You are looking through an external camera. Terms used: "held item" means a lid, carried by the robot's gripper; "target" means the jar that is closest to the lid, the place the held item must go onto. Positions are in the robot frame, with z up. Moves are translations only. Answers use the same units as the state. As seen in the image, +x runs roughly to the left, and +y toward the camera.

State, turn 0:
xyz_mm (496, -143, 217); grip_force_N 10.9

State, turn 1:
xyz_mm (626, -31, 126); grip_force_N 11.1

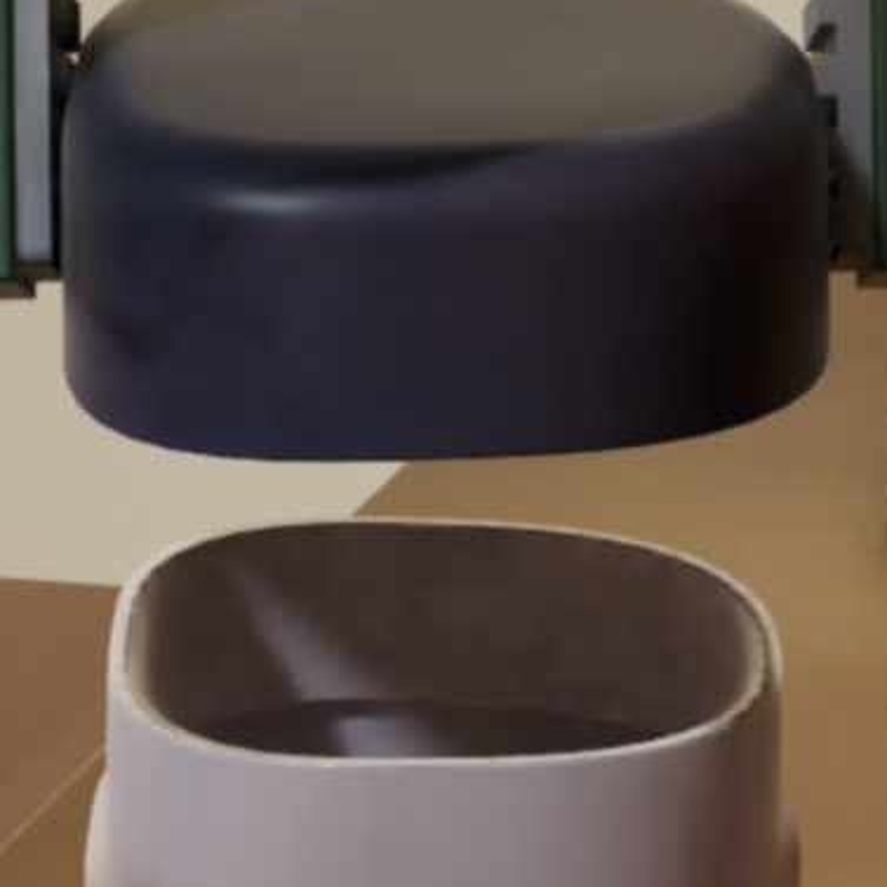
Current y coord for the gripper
-31 mm

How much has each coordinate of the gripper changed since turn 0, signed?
(130, 112, -91)

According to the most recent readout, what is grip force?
11.1 N

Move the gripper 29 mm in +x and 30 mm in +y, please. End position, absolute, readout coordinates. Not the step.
(655, -1, 126)
